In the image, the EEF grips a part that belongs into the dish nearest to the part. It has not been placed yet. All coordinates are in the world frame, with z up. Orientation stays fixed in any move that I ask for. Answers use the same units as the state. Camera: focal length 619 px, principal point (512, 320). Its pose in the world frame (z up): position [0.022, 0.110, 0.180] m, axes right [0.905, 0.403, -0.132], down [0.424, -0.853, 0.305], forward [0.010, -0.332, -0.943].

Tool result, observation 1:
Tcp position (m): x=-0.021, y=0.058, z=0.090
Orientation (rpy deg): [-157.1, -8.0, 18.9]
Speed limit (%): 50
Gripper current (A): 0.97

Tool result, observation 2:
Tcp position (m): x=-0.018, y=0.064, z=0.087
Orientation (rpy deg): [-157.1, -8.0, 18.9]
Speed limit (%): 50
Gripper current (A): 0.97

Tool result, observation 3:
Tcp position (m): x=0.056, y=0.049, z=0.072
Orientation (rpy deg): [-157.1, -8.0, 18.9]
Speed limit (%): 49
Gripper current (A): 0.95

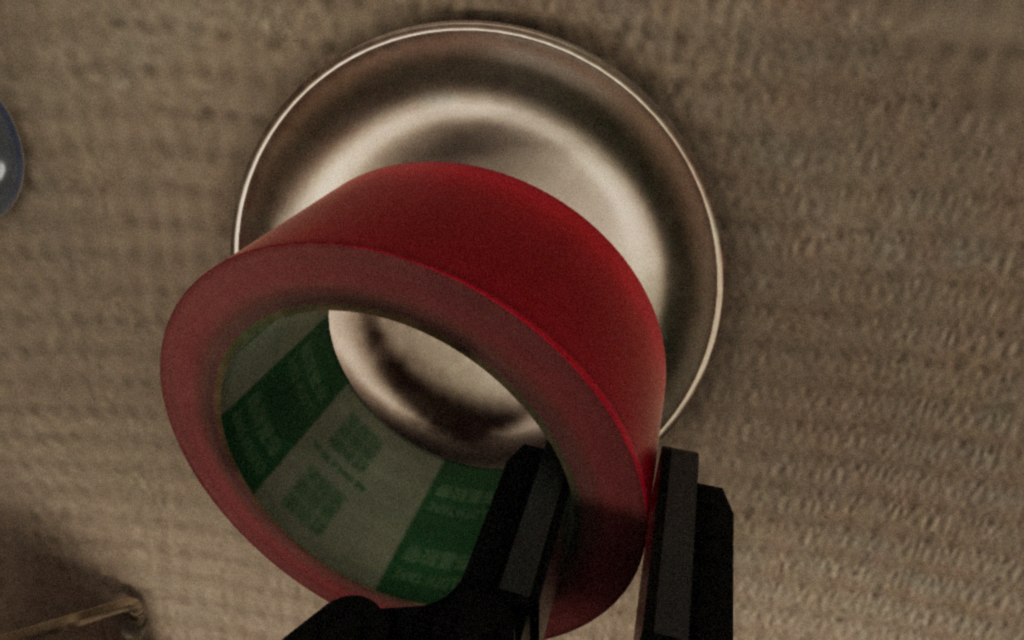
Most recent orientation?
[-157.1, -8.0, 18.9]

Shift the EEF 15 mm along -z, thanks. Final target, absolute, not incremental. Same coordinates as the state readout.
x=0.056, y=0.049, z=0.057

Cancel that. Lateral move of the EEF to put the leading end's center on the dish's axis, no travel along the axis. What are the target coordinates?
x=0.049, y=0.058, z=0.072

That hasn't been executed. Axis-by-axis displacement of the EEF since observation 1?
x=0.077, y=-0.009, z=-0.018
